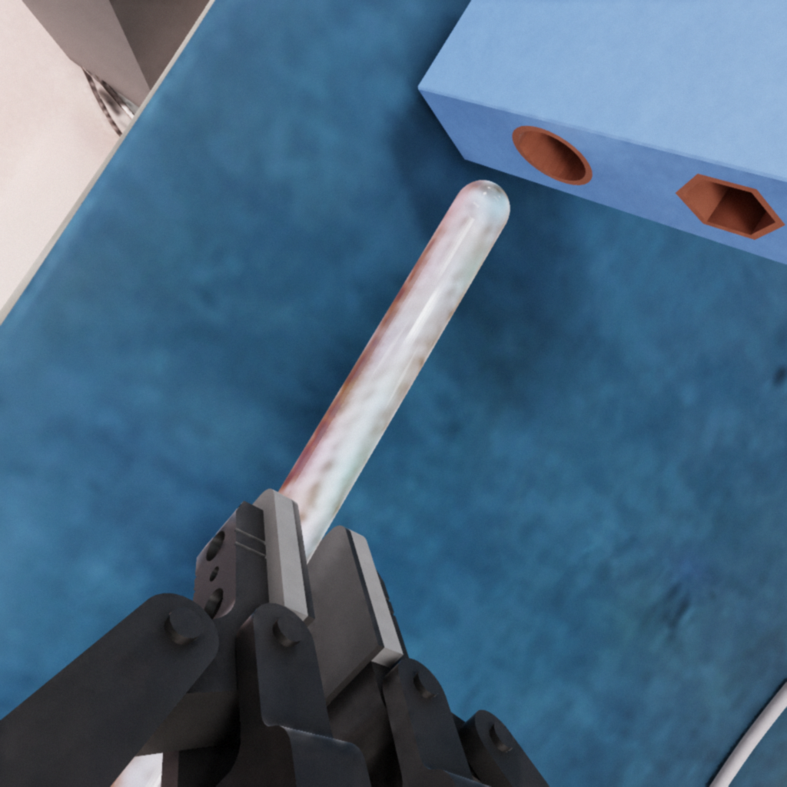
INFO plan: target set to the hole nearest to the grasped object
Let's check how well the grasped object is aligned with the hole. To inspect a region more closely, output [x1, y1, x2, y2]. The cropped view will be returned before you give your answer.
[270, 10, 660, 400]
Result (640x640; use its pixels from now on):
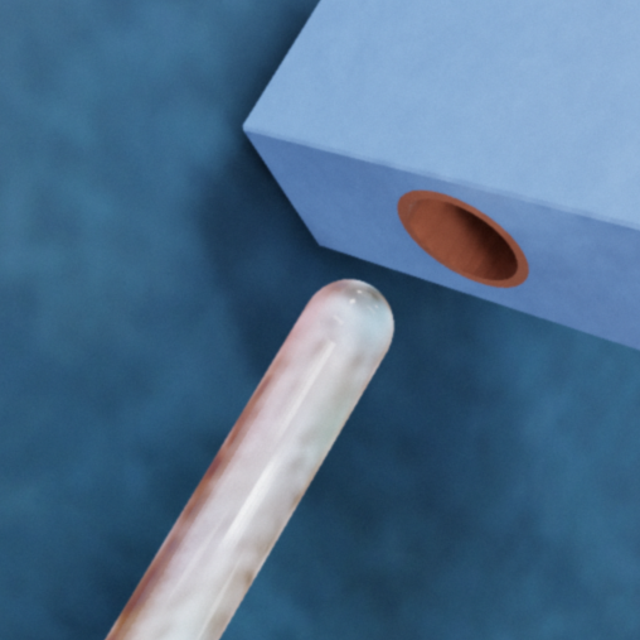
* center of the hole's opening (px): (461, 241)
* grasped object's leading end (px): (368, 291)
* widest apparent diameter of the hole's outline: 125 px
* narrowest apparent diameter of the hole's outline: 54 px
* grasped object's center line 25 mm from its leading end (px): (294, 416)
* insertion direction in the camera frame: [0.54, -0.84, -0.06]
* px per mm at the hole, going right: 6.0
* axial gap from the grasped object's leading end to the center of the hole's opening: 15 mm
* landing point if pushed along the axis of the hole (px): (419, 211)
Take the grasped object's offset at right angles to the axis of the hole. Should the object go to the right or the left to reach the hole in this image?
The right
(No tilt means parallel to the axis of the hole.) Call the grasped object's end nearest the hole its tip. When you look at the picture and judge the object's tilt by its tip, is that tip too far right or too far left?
The tip is too far left.
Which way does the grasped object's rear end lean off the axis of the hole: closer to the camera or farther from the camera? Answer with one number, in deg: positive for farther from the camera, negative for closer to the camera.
-11
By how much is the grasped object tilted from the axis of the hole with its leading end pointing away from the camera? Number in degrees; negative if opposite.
11
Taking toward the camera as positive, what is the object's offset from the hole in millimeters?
1 mm
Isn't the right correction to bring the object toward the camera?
No
